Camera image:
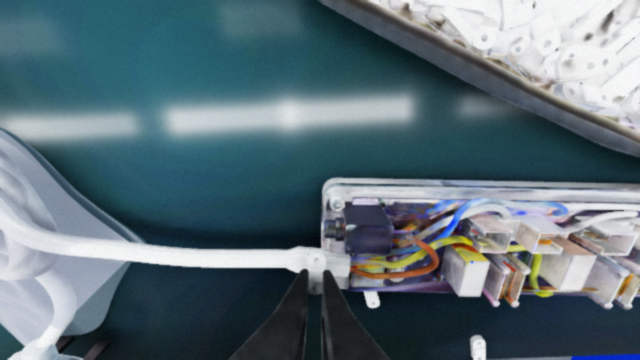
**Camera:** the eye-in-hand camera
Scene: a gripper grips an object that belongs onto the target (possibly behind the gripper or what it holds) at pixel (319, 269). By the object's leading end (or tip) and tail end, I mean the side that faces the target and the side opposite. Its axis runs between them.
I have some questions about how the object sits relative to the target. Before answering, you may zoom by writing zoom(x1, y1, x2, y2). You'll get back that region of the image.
zoom(250, 200, 380, 330)
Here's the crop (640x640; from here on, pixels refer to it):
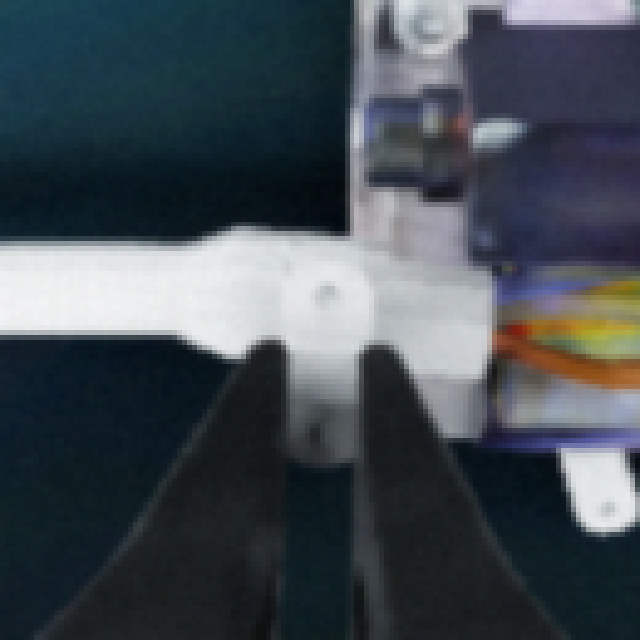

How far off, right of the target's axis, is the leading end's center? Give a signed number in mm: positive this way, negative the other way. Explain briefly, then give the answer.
Leading end at (325, 343), target at (344, 342)
Gap along the axis ≈ 4.5 mm
Pushed straight on, it lands at (326, 310)
Its miss has a component of 18.5 px left
Scale that way ≈ 10.8 px/mm
Offset = 18.5 / 10.8 = 1.7 mm
Answer: -1.7

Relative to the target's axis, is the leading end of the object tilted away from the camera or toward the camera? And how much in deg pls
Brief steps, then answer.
Leading end at (325, 343)
10 mm back along its center line: (321, 426)
If it were straight, that would be at (322, 428)
The difference has a component of 2.0 px toward the camera
At about 10.09 px/mm, that's 2.0 / 10.09 = 0.2 mm
Its tail end leans asin(0.2 / 10) = 1° that way, so its leading end points away from the camera
Answer: Away, 1 degree

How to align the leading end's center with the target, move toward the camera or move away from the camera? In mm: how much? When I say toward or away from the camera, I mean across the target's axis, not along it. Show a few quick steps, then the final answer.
Leading end at (325, 343), target at (344, 342)
Gap along the axis ≈ 4.5 mm
Pushed straight on, it lands at (326, 310)
Its miss has a component of 31.7 px toward the camera
Scale that way ≈ 9.02 px/mm
Offset = 31.7 / 9.02 = 3.5 mm
Answer: Away, 3.5 mm

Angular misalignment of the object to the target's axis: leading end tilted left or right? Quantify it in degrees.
0 degrees
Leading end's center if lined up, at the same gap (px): (343, 376)
